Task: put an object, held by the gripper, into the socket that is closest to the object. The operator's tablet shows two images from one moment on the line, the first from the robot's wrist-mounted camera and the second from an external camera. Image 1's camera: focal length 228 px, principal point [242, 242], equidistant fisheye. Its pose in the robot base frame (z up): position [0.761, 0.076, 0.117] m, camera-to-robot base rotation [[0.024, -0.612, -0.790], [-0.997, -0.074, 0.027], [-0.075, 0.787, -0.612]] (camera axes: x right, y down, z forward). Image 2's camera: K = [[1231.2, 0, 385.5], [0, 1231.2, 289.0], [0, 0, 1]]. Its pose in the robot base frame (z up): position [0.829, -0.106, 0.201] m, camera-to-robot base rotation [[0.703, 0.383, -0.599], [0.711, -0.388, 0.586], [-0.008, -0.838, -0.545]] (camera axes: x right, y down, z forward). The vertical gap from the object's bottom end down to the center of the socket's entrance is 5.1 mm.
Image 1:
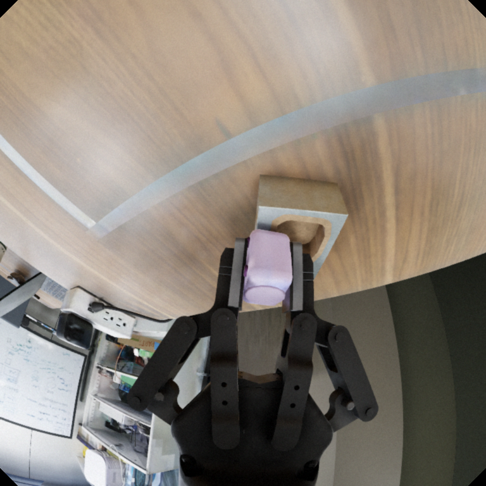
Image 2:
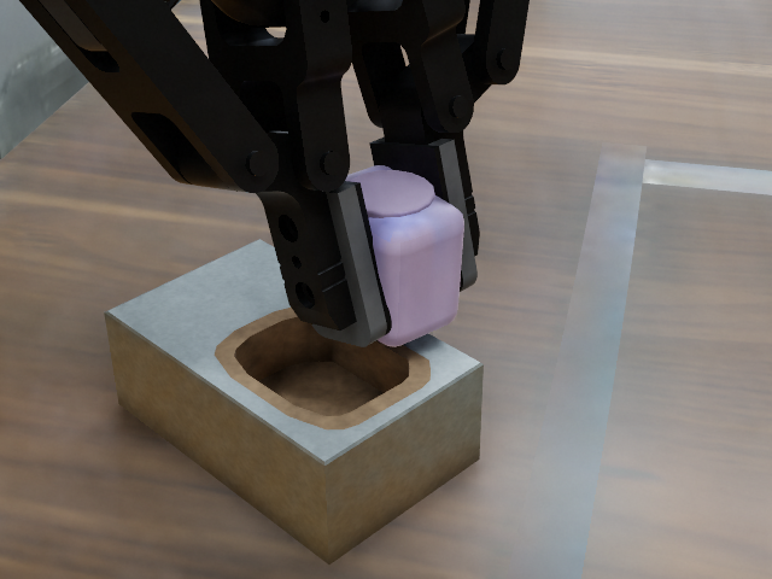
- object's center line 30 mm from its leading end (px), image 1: [265, 291]
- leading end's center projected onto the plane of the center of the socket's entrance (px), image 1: [266, 239]
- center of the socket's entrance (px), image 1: [298, 243]
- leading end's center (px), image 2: [385, 311]
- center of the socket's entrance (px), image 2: [319, 361]
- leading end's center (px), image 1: [265, 245]
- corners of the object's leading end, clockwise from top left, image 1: [253, 226], [288, 231], [275, 262], [246, 258]
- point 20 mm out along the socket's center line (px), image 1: [300, 270]
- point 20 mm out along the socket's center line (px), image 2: [316, 290]
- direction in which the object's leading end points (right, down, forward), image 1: [0.07, -0.77, 0.63]
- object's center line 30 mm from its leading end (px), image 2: [385, 203]
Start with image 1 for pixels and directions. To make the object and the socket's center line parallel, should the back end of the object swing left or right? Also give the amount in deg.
left, 0.5°
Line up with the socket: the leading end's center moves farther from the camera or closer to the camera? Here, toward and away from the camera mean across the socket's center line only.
farther
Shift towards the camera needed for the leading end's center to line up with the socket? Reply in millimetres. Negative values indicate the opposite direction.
-5.1
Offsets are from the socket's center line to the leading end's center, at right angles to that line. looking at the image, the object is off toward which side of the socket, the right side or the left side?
the left side
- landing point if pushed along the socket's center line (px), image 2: [385, 328]
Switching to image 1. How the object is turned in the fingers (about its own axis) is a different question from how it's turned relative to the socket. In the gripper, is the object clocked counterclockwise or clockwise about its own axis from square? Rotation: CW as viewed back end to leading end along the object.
clockwise
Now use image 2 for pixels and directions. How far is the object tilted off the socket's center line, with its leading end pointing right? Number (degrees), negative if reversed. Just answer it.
-0.8
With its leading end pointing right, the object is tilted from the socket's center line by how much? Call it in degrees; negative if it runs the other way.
-0.8
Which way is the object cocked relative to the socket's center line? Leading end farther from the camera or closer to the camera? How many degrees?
farther, 1.1°
